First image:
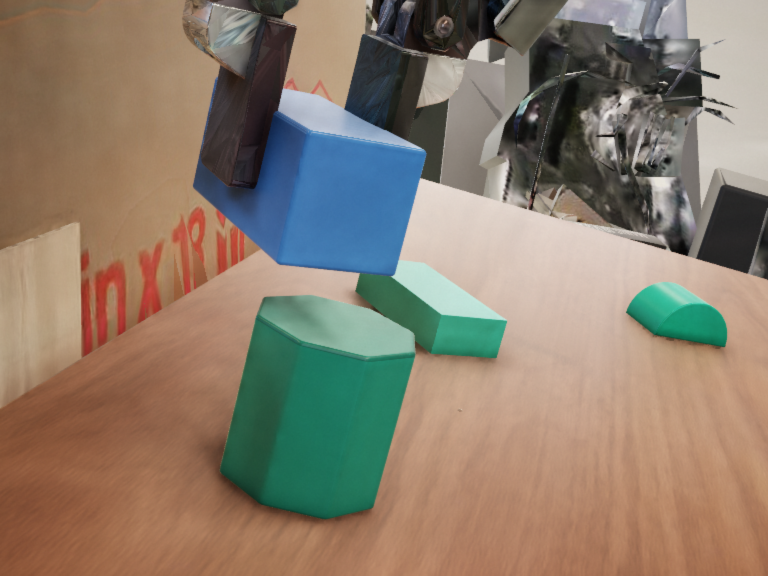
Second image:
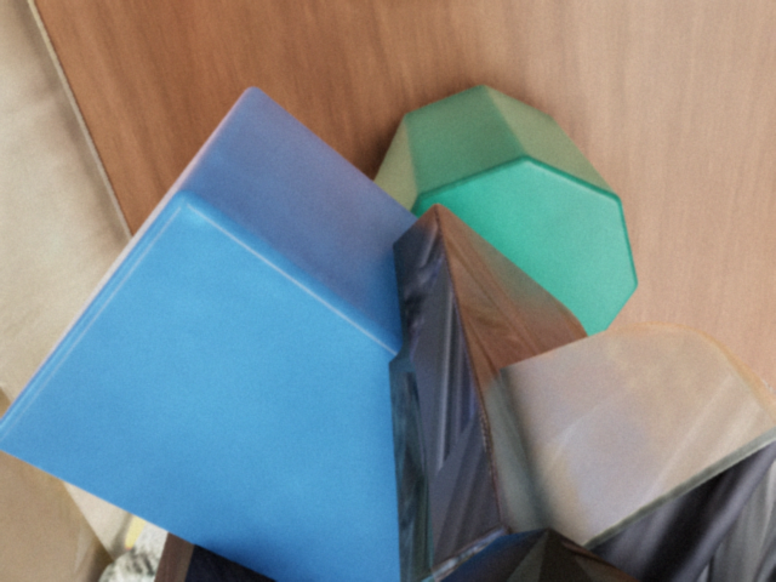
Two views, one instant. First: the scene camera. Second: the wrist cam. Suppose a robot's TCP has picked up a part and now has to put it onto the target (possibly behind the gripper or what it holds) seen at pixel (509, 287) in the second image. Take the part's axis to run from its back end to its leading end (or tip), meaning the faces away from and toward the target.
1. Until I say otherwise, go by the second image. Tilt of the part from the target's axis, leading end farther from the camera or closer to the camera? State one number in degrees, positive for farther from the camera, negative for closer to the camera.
0
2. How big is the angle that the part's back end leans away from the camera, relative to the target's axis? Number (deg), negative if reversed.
0
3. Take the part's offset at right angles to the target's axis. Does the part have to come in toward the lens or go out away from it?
out
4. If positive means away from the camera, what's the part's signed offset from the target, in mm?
-8.4 mm
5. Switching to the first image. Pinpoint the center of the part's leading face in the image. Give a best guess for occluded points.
(286, 230)
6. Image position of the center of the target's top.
(338, 323)
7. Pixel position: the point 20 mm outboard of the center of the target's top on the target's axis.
(359, 242)
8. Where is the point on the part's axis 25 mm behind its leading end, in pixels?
(310, 127)
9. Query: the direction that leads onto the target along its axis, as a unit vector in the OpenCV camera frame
[-0.25, 0.93, 0.26]
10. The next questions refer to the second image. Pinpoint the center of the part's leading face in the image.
(380, 328)
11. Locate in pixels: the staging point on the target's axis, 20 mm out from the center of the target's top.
(540, 371)
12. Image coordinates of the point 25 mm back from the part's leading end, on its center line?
(384, 483)
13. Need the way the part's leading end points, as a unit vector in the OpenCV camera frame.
[-0.02, -0.52, 0.85]
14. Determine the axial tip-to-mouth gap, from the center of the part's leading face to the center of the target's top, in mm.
16.0 mm
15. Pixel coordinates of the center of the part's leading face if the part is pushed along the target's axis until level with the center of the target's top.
(378, 266)
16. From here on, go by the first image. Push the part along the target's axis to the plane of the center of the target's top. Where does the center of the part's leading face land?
(271, 293)
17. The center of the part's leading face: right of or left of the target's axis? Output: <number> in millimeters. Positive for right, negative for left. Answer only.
-17.0
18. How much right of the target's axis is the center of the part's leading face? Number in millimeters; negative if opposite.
-17.0
